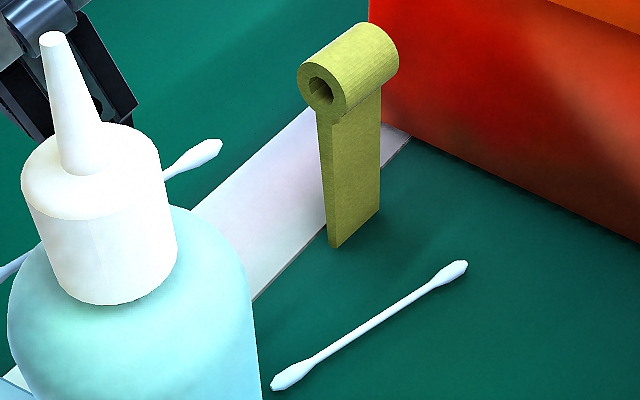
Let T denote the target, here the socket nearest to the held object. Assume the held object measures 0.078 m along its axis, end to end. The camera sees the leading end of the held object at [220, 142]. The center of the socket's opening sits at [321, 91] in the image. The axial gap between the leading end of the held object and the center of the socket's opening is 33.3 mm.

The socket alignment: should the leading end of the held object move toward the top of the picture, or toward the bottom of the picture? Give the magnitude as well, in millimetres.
down, 5.3 mm
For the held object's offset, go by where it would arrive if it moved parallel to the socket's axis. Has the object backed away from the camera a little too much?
Yes
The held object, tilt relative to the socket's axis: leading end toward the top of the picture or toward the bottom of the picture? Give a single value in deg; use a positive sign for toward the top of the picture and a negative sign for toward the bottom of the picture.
-5
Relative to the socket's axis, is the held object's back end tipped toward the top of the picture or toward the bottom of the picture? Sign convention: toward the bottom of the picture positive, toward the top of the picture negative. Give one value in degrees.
-5
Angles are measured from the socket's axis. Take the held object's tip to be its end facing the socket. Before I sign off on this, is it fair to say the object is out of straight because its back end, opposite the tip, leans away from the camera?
Yes
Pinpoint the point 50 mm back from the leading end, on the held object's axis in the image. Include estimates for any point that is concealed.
[55, 241]
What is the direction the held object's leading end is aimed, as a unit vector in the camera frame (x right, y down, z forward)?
[0.72, -0.50, 0.48]
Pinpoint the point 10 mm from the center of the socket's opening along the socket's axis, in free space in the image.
[297, 109]
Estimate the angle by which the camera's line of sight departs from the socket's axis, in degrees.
55°
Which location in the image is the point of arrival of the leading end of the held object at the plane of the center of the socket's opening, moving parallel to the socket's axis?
[303, 81]
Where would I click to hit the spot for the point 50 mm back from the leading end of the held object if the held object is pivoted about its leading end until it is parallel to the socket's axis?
[68, 254]
